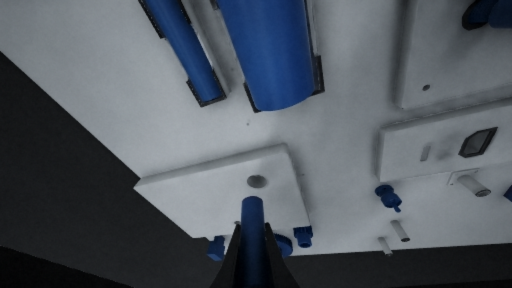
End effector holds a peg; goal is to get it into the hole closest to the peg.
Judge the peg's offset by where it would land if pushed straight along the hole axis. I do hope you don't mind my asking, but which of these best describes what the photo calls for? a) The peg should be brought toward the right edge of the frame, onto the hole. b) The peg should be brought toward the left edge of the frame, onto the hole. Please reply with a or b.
a
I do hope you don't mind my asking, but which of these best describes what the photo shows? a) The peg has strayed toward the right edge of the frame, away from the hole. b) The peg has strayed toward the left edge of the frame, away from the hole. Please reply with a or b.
b
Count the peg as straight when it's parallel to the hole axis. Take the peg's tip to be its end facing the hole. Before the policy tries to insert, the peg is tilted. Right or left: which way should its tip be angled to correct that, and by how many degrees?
Right, 7 degrees
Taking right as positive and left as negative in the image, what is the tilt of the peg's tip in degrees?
-7°
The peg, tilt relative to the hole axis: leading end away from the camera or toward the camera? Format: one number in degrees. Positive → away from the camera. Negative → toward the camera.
2
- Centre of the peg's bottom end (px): (252, 202)
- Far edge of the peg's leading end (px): (251, 208)
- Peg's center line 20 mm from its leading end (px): (253, 229)
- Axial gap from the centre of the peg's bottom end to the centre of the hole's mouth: 19.7 mm
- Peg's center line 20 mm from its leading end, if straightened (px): (249, 229)
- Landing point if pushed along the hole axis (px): (254, 181)
